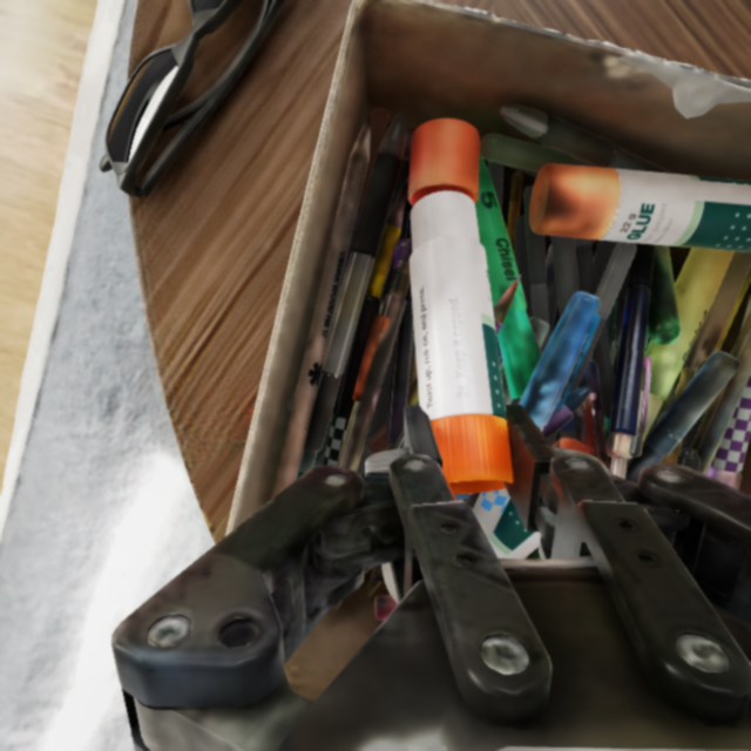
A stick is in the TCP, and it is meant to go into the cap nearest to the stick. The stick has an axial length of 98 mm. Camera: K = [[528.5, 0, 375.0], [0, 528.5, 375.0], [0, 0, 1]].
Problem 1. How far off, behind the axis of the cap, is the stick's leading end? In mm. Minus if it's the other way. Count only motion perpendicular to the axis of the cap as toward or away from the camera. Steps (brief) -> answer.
Leading end at [442, 213], cap at [442, 199]
Gap along the axis ≈ 8.6 mm
Pushed straight in, it lands at [443, 190]
Its miss has a component of 9.4 px toward the viewer
Scale that way ≈ 1.21 px/mm
Offset = 9.4 / 1.21 = 7.8 mm
Final answer: -7.8
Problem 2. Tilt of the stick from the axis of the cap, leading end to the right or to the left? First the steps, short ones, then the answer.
Leading end at [442, 213]
50 mm back along its center line: [455, 338]
If it were straight, that would be at [437, 349]
The difference has a component of 16.9 px to the right
At about 2.97 px/mm, that's 16.9 / 2.97 = 5.7 mm
Its rear end leans asin(5.7 / 50) = 7° that way, so its leading end points to the left
Final answer: left
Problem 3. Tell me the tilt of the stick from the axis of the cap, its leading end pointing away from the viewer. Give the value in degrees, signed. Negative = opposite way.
15
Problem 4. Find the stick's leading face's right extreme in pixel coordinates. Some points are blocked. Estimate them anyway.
[475, 210]
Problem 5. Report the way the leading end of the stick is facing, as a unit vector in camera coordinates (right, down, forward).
[-0.04, -0.93, 0.36]
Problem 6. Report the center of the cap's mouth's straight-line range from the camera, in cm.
21.2 cm
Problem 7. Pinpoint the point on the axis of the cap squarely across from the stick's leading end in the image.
[441, 221]
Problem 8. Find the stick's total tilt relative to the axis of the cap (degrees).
16 deg
